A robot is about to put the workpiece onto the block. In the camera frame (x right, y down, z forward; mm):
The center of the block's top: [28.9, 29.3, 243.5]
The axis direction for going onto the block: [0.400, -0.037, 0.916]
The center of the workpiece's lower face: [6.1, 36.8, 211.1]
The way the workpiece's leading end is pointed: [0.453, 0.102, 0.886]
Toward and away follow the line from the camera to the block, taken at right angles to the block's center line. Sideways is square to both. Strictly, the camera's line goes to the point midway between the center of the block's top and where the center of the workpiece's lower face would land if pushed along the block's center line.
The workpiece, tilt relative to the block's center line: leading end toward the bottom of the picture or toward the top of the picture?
Down
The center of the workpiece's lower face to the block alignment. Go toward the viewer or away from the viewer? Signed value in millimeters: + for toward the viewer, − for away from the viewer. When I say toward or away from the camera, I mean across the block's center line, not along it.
9.9
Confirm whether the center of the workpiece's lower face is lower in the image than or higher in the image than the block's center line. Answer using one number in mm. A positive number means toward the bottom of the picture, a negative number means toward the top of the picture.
1.5
